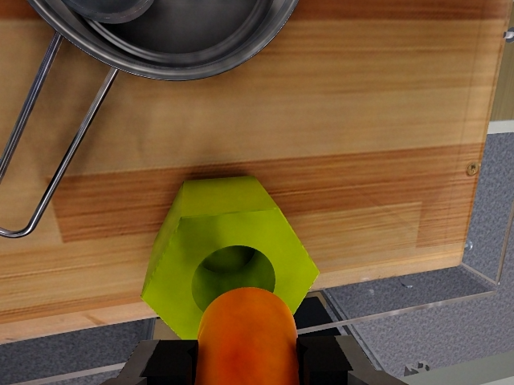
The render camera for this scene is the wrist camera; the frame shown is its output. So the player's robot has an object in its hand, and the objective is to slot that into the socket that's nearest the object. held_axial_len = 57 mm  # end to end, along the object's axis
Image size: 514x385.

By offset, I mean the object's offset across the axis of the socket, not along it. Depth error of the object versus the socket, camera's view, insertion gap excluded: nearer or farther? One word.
farther

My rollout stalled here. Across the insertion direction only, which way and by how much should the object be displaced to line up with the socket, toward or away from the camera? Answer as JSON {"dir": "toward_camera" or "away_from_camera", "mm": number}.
{"dir": "toward_camera", "mm": 5.0}

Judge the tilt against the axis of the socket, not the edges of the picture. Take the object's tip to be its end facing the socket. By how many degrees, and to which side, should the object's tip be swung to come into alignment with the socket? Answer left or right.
8.1 degrees, left

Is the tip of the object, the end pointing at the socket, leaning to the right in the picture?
Yes

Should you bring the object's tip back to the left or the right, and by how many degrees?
The left, 8.1°

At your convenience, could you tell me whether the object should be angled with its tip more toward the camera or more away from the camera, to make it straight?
Toward

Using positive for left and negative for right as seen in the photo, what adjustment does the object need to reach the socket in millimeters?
+0.7 mm

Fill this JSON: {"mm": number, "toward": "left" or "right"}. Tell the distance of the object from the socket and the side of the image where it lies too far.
{"mm": 0.7, "toward": "right"}
